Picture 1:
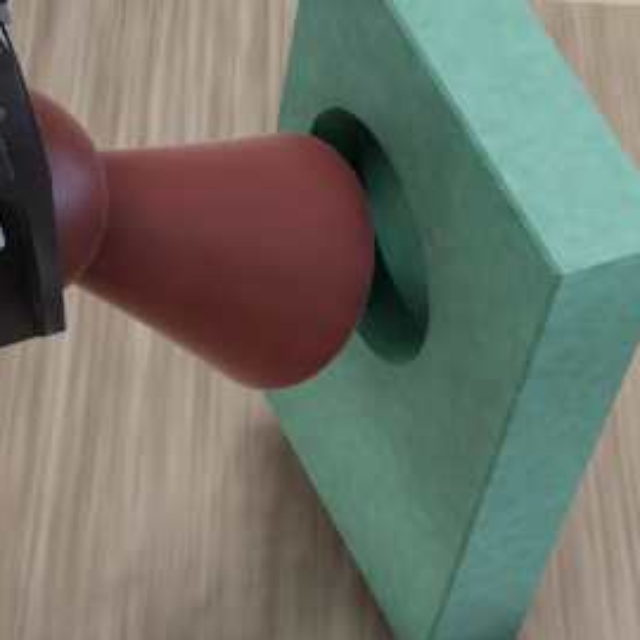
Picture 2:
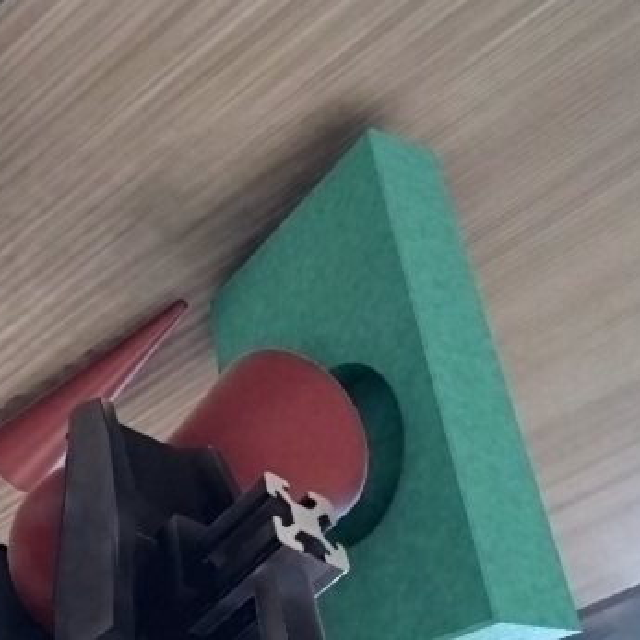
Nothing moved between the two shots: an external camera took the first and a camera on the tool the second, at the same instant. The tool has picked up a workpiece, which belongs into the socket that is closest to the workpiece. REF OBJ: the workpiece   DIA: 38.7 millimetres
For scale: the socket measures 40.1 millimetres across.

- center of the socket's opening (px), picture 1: (365, 238)
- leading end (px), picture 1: (286, 263)
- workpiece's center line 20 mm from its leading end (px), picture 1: (184, 244)
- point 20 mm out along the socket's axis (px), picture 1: (242, 271)
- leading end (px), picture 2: (291, 434)
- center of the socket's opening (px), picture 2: (338, 454)
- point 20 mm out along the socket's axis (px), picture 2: (258, 440)
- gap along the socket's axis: 12.2 mm
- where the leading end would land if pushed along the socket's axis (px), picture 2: (338, 443)
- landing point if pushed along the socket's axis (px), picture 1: (360, 243)
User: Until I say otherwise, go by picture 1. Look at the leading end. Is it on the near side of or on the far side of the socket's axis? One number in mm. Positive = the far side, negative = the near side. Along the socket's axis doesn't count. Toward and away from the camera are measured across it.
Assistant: 2.4
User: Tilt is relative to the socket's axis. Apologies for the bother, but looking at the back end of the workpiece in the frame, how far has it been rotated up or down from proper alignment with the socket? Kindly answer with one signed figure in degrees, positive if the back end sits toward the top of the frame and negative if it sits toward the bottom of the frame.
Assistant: +19°
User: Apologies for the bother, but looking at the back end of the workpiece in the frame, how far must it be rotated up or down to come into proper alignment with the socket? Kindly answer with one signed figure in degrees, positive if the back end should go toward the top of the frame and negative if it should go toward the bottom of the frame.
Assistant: -19°
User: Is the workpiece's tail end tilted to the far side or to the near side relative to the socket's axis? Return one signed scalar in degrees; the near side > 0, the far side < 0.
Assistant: 26
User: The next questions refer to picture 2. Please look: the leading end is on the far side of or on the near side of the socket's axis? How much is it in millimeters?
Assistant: 0.5 mm to the far side
